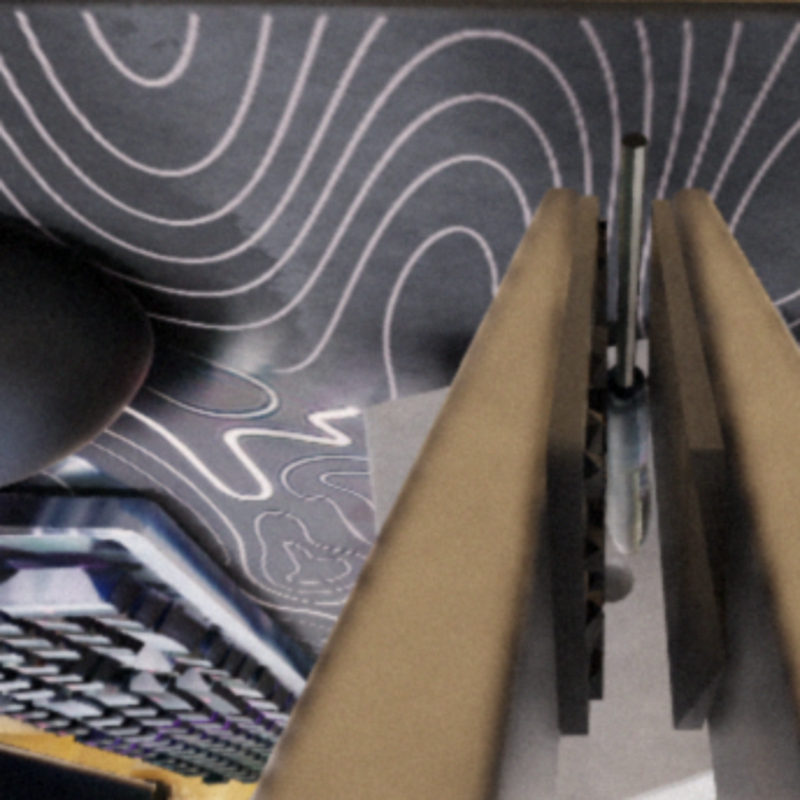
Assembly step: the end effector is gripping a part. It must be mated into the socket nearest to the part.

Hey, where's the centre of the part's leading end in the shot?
(629,540)

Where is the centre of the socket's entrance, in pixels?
(611,579)

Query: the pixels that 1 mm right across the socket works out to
5.9

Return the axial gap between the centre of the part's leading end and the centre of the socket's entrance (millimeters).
9.7

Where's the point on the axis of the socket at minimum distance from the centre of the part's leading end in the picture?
(609,559)

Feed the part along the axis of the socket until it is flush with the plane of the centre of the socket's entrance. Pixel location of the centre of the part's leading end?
(629,562)

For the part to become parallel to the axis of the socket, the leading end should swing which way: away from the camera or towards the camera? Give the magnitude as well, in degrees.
1° away

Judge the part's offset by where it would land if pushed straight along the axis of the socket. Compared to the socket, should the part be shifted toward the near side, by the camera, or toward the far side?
Toward the near side, 3.0 mm.

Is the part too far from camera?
Yes
